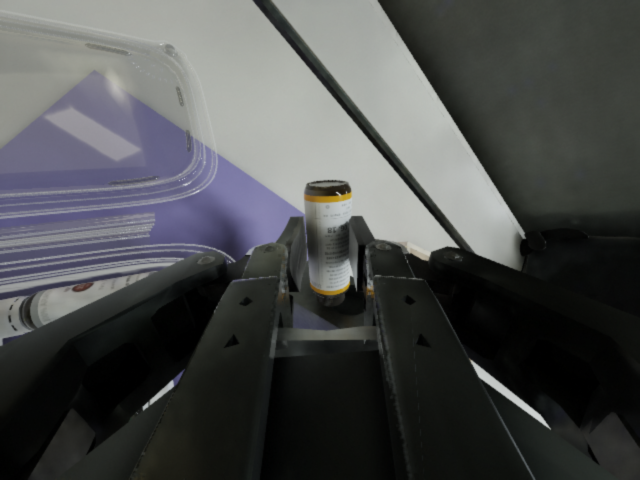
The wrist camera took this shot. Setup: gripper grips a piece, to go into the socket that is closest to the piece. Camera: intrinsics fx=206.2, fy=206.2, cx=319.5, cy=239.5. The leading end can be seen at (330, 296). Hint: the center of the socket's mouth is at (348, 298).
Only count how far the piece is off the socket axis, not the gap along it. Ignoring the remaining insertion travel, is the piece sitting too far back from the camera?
No.

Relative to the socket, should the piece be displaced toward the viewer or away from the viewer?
Away from the viewer

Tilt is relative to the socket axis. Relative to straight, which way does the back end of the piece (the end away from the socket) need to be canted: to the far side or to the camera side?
Camera side

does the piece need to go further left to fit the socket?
no

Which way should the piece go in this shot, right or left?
It should go right.
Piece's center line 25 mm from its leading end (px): (329, 262)
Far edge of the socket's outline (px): (348, 284)
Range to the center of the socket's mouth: 13.9 cm
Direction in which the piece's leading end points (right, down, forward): [0.04, 0.91, 0.41]
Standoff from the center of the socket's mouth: 3.0 mm
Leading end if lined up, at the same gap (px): (349, 295)
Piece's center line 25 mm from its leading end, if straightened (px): (329, 264)
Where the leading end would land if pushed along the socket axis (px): (330, 299)
